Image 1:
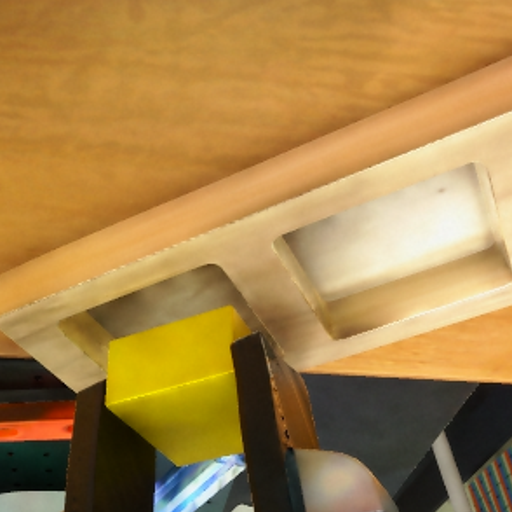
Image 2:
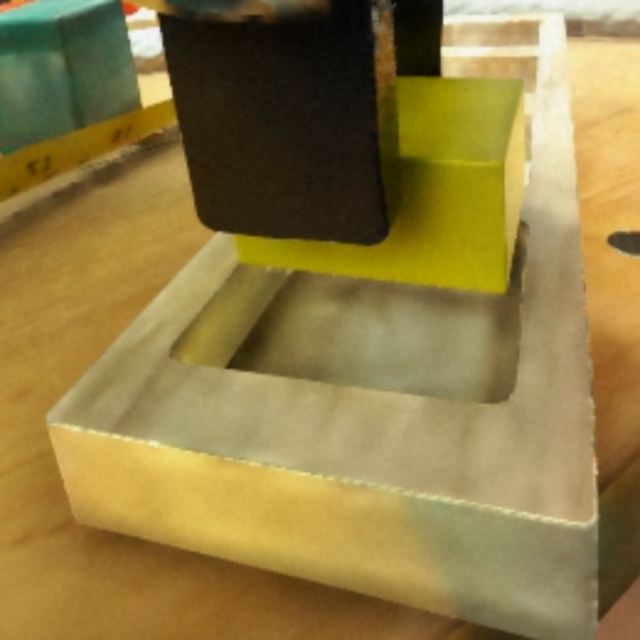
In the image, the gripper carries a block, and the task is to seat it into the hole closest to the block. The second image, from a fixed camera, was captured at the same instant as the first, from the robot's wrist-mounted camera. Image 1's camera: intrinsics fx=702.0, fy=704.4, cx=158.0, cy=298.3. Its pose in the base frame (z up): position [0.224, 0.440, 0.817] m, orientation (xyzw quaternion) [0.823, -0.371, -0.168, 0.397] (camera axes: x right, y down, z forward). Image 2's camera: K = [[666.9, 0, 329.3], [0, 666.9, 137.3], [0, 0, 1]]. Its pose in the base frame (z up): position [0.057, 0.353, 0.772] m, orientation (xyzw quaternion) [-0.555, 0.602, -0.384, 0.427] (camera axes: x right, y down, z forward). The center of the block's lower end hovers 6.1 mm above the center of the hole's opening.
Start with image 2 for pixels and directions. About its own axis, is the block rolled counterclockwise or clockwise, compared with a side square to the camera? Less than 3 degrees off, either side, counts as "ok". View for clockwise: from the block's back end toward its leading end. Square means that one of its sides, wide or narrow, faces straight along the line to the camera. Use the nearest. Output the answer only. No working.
clockwise
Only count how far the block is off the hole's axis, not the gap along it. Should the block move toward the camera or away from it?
toward
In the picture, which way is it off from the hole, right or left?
right
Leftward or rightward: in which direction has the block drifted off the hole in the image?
Rightward
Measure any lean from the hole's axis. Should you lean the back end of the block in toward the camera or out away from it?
away
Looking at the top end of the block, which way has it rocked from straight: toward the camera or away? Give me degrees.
Toward the camera, 2°
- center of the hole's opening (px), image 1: (173, 340)
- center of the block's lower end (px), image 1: (201, 360)
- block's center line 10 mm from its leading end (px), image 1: (203, 400)
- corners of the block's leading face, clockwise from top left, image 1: (108, 340), (231, 302), (288, 379), (177, 407)
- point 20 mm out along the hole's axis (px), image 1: (177, 419)
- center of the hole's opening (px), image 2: (369, 281)
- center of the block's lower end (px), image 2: (392, 221)
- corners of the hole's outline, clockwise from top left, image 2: (286, 205), (529, 221), (513, 413), (160, 359)
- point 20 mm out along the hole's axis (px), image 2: (357, 137)
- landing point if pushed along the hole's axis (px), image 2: (394, 260)
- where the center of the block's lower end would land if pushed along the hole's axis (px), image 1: (200, 337)
